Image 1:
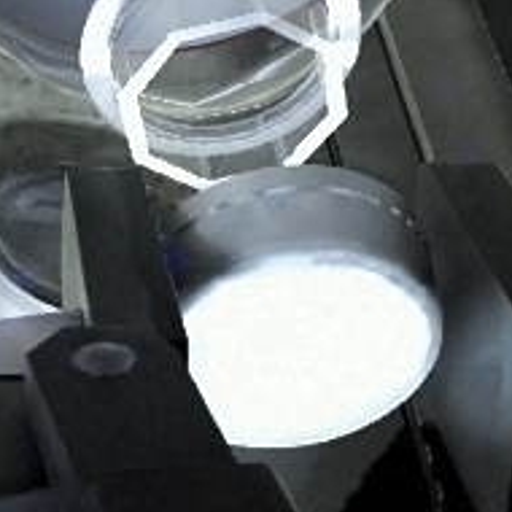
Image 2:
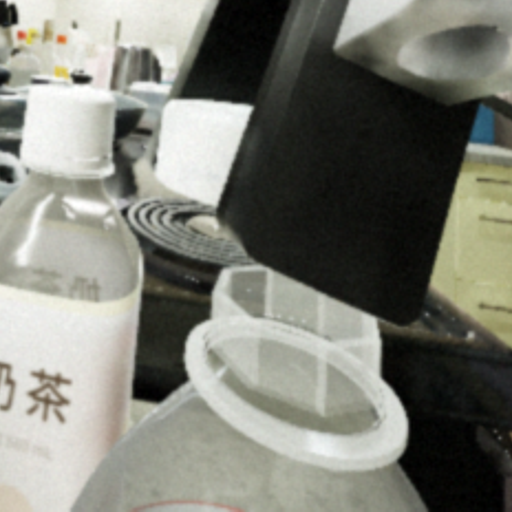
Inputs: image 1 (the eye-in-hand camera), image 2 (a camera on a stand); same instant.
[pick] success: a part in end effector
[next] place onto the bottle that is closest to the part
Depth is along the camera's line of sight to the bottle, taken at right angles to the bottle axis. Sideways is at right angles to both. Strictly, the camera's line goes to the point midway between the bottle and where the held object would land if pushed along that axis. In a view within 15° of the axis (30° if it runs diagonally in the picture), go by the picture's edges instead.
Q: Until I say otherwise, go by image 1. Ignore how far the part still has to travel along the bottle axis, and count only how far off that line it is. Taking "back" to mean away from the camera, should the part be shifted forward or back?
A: forward

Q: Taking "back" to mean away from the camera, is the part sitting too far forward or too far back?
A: too far back

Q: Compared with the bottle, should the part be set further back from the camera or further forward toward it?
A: Further forward
